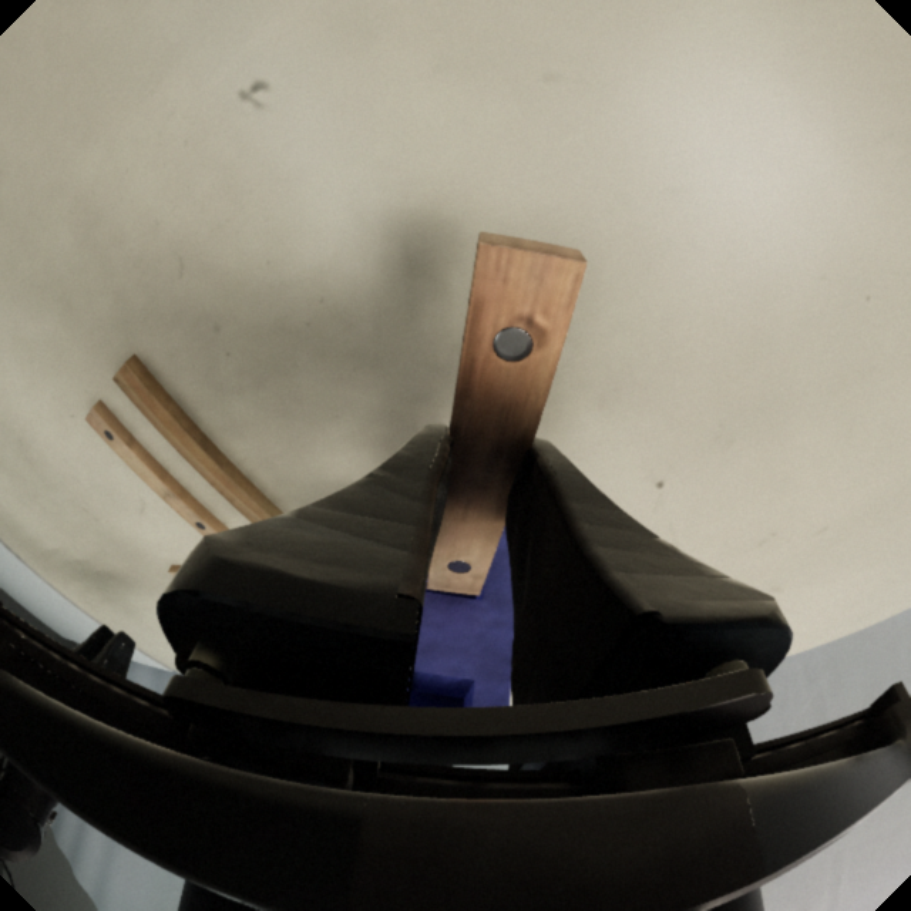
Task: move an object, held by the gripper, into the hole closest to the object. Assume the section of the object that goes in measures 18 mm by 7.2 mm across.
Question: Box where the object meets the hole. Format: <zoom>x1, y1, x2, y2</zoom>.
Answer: <zoom>360, 460, 550, 650</zoom>
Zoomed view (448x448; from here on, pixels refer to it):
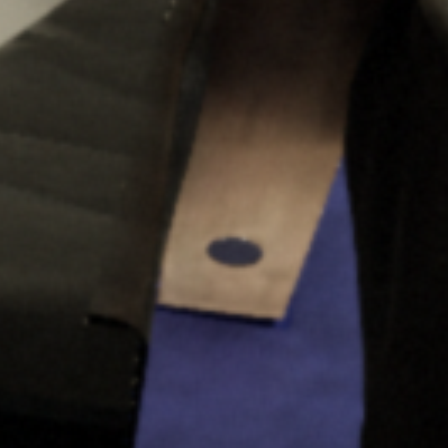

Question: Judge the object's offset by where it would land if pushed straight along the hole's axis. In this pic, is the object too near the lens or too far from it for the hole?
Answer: Too near

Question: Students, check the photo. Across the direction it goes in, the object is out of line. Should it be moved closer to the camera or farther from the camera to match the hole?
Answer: Farther
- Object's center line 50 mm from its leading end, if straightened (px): [273, 57]
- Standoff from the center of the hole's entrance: 1.0 mm
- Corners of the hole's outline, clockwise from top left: [140, 230], [297, 255], [290, 330], [125, 304]
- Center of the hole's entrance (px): [213, 280]

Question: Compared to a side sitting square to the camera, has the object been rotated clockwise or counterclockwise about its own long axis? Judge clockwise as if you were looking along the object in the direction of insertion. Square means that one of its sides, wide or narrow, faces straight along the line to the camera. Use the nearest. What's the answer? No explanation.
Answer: Counterclockwise
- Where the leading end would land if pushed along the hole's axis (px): [220, 294]
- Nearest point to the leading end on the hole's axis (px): [214, 276]
